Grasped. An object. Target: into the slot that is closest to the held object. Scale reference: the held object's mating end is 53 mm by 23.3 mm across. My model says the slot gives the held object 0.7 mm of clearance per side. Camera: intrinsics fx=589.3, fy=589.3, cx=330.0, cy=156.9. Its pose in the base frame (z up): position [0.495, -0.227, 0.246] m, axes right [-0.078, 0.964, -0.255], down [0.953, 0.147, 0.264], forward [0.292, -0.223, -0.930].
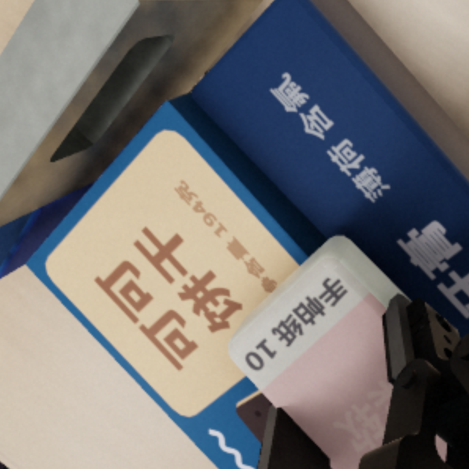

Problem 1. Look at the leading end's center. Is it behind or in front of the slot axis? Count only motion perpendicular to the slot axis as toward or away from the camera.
Behind

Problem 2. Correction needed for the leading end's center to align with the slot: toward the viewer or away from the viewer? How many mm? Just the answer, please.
Toward, 8.0 mm

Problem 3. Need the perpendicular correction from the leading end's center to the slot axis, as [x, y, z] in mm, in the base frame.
[-7.0, 5.5, 3.8]

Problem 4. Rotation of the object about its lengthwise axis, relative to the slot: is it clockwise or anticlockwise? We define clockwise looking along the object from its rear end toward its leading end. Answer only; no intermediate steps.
Clockwise

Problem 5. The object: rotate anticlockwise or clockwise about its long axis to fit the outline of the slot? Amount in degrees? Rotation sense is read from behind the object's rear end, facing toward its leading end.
Anticlockwise, 7 degrees

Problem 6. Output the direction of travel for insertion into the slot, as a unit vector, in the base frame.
[-0.61, -0.79, 0.00]

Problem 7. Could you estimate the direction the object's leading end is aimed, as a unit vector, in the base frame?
[-0.63, -0.78, 0.00]

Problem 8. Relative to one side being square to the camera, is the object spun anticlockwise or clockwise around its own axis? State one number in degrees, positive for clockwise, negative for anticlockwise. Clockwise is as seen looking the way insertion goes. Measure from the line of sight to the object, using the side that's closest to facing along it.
-26

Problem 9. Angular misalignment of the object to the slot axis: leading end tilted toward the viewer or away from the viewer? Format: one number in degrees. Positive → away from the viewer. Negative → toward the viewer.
-1

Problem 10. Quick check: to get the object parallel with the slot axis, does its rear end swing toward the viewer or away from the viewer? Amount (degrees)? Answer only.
Toward, 1 degree

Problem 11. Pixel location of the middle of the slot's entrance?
(113, 98)

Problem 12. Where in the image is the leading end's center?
(280, 287)

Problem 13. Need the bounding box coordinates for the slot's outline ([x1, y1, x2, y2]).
[44, 33, 179, 165]

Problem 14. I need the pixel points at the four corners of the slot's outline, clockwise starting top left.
(137, 38), (179, 33), (93, 146), (44, 165)

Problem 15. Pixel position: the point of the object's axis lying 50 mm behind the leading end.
(386, 394)

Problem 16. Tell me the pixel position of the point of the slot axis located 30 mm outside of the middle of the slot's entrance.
(180, 164)

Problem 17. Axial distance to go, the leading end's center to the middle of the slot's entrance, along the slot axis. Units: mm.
81.1 mm

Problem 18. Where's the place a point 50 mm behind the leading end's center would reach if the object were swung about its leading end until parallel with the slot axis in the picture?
(388, 392)

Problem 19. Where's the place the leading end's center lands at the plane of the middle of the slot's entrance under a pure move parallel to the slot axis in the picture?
(105, 115)
